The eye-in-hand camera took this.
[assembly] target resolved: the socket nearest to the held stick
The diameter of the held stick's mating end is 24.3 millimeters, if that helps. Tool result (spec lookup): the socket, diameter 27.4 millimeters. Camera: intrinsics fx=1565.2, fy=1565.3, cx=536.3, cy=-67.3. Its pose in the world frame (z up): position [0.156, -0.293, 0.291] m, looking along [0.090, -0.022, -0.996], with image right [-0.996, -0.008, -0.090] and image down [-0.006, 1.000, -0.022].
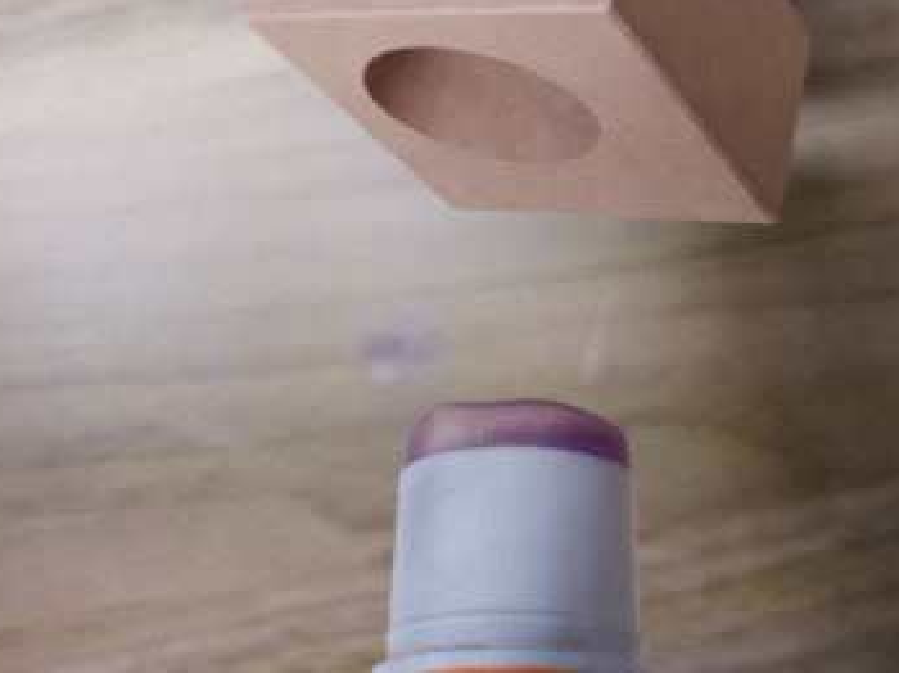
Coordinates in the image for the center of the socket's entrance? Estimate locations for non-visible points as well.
(481, 108)
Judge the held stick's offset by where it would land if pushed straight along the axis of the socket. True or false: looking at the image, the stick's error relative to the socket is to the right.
True
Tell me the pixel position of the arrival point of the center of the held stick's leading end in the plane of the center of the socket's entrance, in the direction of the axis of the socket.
(582, 160)
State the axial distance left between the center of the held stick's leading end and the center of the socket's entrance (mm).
30.6 mm
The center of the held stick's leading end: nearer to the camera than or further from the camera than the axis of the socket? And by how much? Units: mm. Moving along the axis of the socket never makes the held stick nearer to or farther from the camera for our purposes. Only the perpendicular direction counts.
Further, 6.7 mm
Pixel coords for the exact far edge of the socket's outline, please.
(472, 153)
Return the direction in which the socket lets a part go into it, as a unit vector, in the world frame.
[-0.19, -0.85, -0.50]
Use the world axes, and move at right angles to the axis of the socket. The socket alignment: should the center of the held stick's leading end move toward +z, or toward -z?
+z
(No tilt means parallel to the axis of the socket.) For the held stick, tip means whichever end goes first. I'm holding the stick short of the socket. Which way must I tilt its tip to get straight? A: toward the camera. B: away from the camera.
A
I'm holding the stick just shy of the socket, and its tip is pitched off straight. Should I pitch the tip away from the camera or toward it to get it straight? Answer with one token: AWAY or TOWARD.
TOWARD
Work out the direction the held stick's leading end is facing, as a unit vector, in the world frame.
[0.04, -0.84, -0.55]
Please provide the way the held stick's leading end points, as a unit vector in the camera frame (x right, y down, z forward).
[0.01, -0.82, 0.57]
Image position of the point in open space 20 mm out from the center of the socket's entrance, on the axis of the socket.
(431, 278)
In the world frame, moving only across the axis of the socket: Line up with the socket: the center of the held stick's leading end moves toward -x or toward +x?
+x
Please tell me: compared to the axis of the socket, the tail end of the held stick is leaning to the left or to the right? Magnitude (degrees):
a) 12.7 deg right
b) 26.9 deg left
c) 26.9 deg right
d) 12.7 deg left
a
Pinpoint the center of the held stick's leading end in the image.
(517, 424)
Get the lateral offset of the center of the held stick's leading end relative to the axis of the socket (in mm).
14.3 mm
